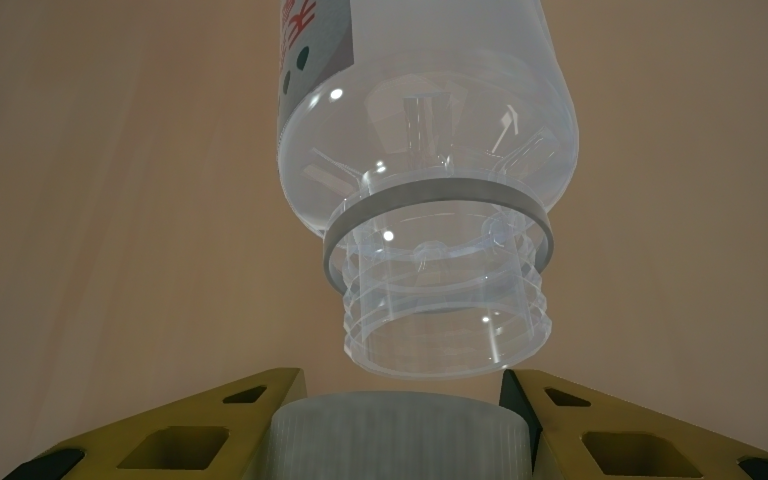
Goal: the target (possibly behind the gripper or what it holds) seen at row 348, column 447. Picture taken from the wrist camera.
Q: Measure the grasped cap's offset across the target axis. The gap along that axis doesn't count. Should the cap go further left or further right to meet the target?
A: right
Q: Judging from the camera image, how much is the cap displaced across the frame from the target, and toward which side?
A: 7.7 mm toward the left
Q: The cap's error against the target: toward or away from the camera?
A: Away
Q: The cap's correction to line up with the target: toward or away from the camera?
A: Toward
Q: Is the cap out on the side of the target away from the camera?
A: Yes
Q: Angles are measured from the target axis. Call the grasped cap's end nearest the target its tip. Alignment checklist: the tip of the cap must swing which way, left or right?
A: left
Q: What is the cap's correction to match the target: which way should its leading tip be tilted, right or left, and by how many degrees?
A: Left, 5.2 degrees
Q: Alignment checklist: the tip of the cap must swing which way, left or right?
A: left
